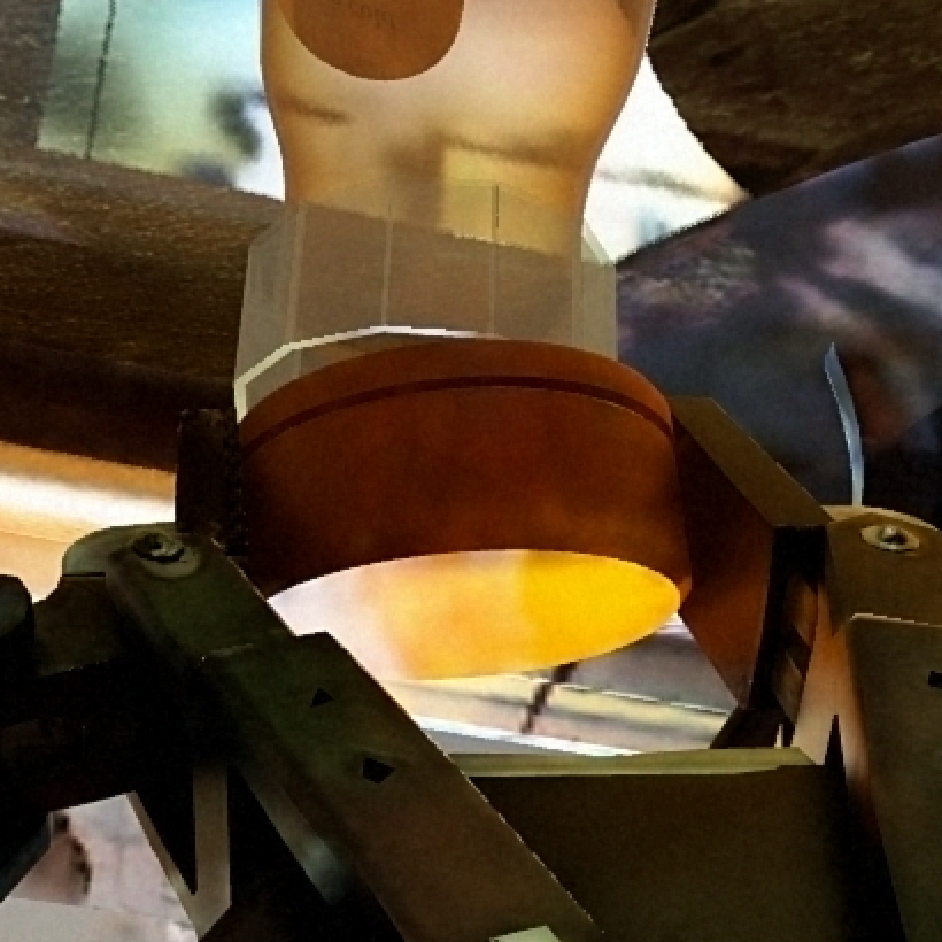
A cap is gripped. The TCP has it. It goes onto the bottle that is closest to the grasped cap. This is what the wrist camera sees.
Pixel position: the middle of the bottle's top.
(417, 417)

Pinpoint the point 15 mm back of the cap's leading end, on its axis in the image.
(451, 555)

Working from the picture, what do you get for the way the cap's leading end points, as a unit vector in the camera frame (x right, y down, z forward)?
[0.00, -0.90, 0.43]

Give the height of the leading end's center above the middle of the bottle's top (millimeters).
3.8

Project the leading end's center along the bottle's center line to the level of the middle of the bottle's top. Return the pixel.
(441, 416)

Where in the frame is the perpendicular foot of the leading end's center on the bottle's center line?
(415, 444)

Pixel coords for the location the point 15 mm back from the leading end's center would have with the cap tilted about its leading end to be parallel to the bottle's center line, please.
(435, 556)

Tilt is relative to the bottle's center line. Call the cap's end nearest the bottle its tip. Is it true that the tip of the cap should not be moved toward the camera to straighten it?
No

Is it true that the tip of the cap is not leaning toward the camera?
Yes

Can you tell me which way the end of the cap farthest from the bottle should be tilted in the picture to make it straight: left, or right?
Left

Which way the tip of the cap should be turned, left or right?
It should be turned to the right.
